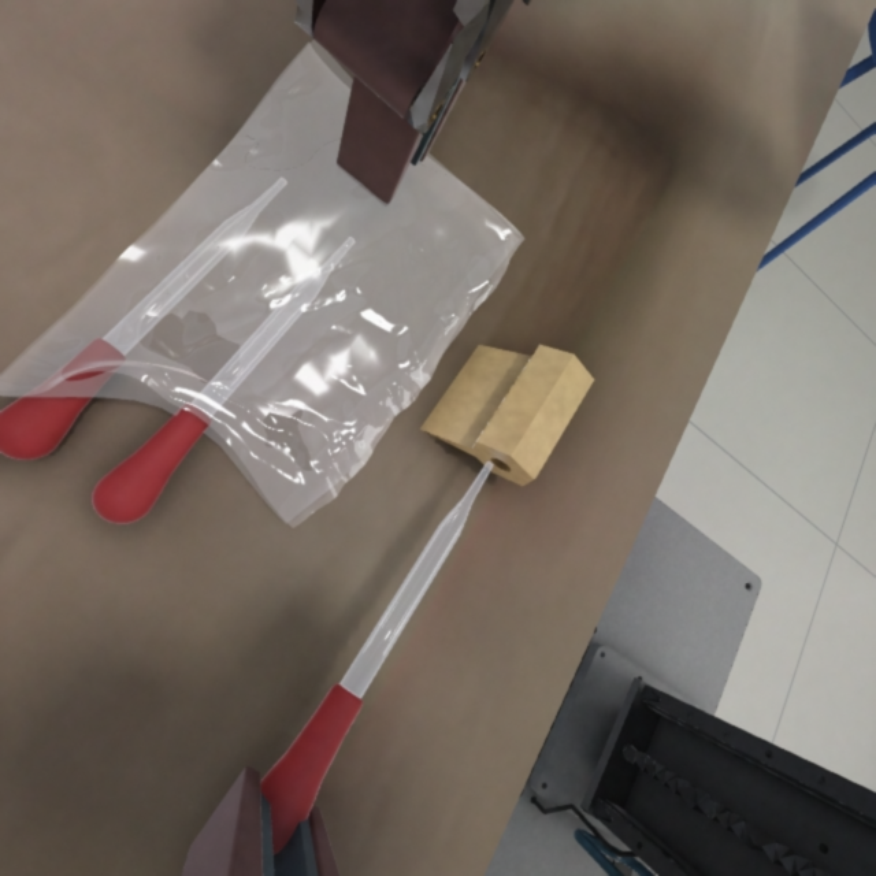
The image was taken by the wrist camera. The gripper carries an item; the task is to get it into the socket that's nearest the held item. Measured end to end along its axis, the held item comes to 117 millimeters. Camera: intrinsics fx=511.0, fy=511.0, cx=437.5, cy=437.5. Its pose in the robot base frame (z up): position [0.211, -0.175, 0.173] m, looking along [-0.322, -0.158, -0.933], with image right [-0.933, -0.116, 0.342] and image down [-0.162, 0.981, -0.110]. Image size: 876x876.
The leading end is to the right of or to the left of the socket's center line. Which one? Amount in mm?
left, 3.1 mm
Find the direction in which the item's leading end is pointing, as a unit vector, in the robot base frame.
[-0.49, -0.86, -0.11]
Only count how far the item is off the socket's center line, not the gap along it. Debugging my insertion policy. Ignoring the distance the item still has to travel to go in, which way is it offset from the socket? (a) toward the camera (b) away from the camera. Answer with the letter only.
b
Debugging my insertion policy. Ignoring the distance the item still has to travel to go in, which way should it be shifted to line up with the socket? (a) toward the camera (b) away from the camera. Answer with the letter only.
a
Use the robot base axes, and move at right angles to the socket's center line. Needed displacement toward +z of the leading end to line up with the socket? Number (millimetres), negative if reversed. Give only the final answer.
+3.2
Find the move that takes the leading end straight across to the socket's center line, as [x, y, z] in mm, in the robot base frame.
[-1.9, 1.0, 3.2]
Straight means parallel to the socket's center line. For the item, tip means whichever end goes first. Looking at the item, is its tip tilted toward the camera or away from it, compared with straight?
away
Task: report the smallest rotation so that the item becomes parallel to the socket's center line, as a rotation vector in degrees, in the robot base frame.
[-6, 3, 2]
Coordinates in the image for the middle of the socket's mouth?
(500, 464)
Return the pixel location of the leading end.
(490, 464)
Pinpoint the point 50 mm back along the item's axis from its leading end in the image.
(407, 597)
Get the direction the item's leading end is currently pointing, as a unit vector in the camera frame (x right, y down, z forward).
[0.52, -0.75, 0.40]
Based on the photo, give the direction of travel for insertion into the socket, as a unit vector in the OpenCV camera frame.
[0.54, -0.79, 0.29]
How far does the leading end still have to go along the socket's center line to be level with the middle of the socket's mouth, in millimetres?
1.0 mm
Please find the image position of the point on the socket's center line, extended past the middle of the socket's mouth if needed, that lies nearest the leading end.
(499, 467)
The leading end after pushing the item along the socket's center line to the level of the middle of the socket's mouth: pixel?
(491, 461)
